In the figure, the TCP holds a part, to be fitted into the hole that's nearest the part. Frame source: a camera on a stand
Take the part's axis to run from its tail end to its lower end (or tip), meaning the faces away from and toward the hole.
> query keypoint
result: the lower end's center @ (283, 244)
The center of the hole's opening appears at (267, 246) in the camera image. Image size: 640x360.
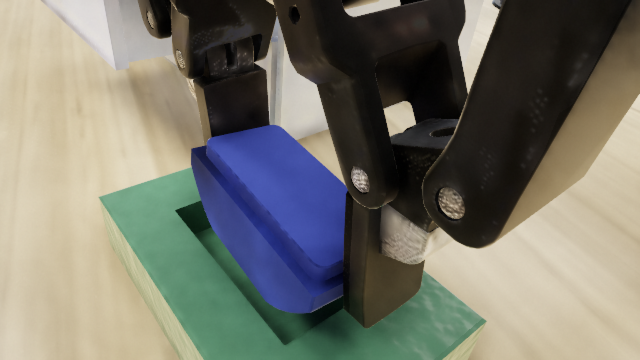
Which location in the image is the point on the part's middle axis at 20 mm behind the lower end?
(292, 194)
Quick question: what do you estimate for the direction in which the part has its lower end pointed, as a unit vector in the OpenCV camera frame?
[-0.18, 0.79, 0.59]
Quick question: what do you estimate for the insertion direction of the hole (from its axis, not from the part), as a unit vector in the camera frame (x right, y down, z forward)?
[-0.09, 0.80, 0.59]
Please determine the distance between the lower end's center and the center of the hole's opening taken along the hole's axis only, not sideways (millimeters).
4.8 mm
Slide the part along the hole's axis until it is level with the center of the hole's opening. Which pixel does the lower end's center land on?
(282, 255)
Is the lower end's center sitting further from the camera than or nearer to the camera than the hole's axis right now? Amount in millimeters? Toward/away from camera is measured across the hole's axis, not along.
Nearer, 3.5 mm
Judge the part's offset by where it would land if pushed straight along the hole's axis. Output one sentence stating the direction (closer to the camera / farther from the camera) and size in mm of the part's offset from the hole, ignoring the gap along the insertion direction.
The part is 3.5 mm closer to the camera.
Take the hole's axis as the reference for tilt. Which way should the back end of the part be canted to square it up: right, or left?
It should be canted left.
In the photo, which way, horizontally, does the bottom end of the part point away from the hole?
Left
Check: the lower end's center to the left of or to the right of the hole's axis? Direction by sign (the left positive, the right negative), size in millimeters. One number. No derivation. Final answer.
-5.0
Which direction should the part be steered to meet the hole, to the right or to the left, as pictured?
It should be steered to the left.
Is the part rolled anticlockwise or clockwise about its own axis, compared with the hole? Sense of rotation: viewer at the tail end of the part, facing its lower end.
Clockwise
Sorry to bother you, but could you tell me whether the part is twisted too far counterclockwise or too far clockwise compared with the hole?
Clockwise
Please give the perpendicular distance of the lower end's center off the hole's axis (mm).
6.1 mm
